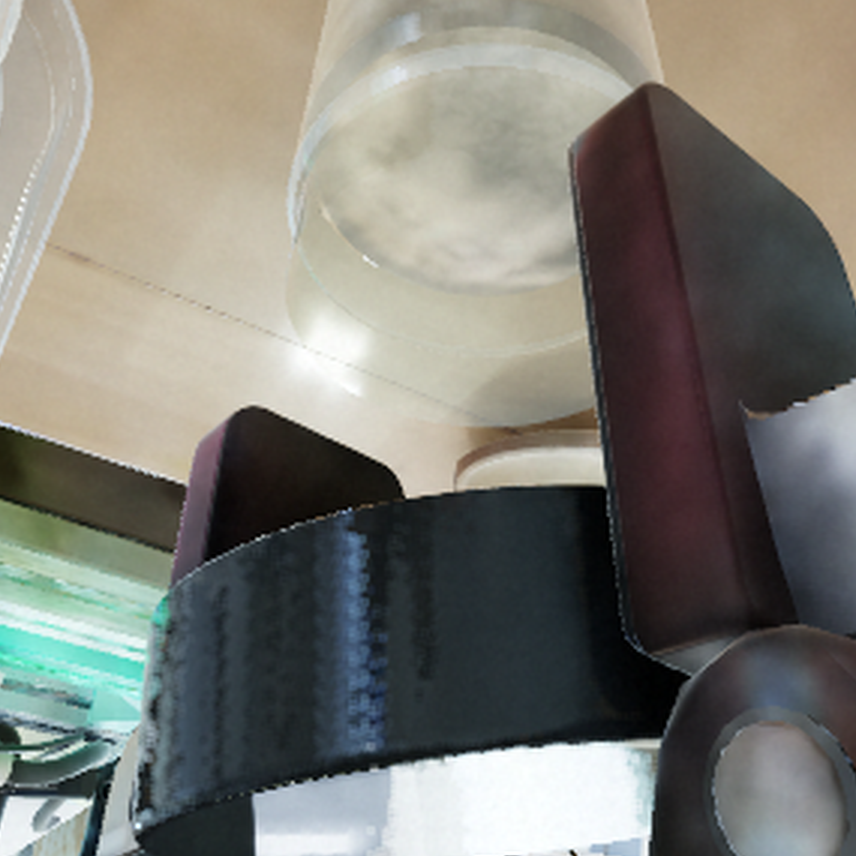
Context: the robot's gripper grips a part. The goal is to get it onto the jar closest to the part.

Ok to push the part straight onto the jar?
No. Swing the part's tail end 7° left and 7° to the near side, pivoting on its leading end. Shift the part 1.1 mm right and 3.1 mm to the far side. Then slide it straight on.
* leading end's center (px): (472, 623)
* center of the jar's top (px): (485, 311)
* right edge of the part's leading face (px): (783, 589)
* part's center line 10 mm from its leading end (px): (491, 777)
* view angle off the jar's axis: 47°
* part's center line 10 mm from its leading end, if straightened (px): (472, 773)
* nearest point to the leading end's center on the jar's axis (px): (488, 641)
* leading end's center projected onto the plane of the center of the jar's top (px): (473, 289)
